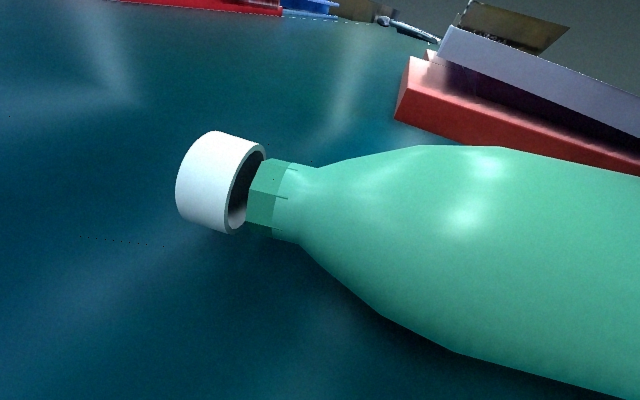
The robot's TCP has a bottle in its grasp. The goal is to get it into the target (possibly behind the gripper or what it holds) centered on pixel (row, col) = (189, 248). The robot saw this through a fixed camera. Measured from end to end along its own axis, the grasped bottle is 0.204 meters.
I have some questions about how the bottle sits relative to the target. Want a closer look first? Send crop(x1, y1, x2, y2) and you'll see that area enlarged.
crop(170, 0, 560, 390)
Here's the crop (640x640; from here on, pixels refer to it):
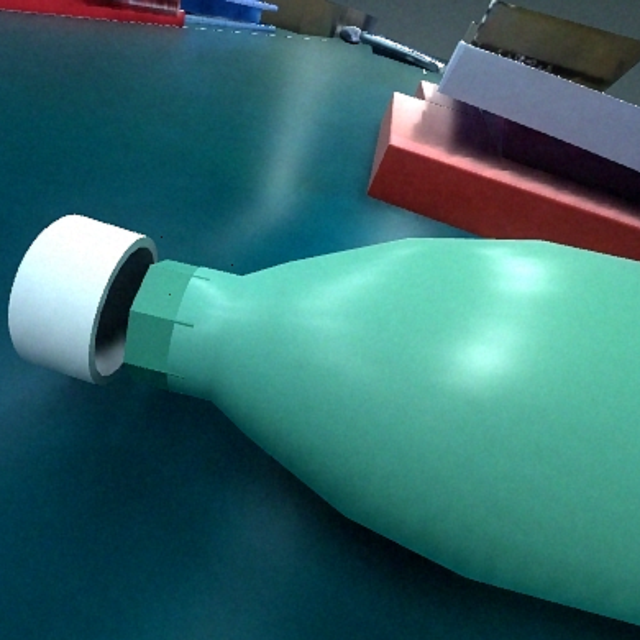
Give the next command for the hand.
Tilt the bottle's back end 4 degrees down in the image and 3 degrees away from the camera, pivoting on its leading end. Then push it straight in.
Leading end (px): [150, 319]
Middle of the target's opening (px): [128, 311]
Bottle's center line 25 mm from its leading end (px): [272, 349]
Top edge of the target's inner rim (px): [149, 248]
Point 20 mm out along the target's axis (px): [224, 342]
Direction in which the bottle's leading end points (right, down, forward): [-0.97, -0.24, 0.06]
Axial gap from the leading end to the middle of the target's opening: 4.7 mm
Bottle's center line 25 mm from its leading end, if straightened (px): [270, 357]
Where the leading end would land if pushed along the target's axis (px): [128, 312]
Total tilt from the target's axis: 5 degrees
